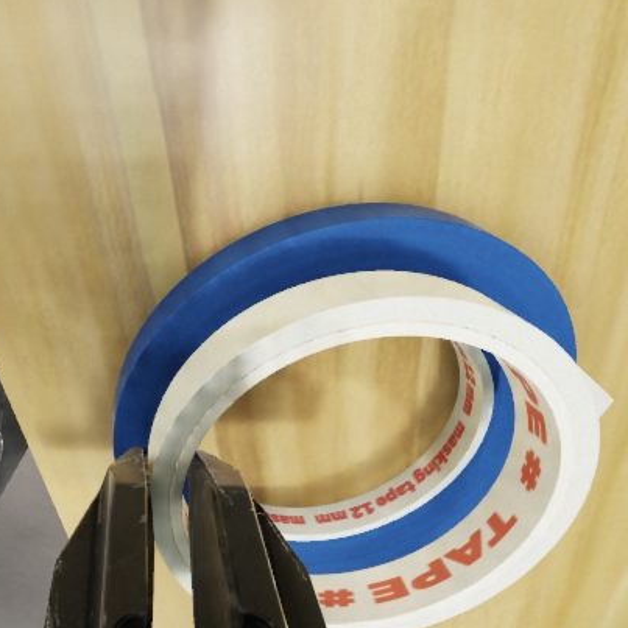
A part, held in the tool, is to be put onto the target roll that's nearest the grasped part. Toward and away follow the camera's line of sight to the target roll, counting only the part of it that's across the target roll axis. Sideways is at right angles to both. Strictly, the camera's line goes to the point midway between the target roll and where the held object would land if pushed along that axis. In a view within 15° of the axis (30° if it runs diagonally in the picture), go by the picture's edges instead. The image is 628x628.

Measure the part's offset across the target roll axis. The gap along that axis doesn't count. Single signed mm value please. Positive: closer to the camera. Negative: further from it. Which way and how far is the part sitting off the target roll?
10
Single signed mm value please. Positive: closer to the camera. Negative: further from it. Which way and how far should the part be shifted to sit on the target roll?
-10
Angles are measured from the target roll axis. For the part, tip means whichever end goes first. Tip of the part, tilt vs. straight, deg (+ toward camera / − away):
-6°
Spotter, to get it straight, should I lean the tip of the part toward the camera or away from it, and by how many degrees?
Toward the camera, 6°
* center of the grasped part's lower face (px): (346, 456)
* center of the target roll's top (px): (336, 441)
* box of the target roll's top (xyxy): [113, 218, 579, 581]
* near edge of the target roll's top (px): (239, 260)
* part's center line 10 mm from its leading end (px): (361, 483)
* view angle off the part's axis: 41°
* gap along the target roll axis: 16 mm
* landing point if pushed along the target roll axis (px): (324, 415)
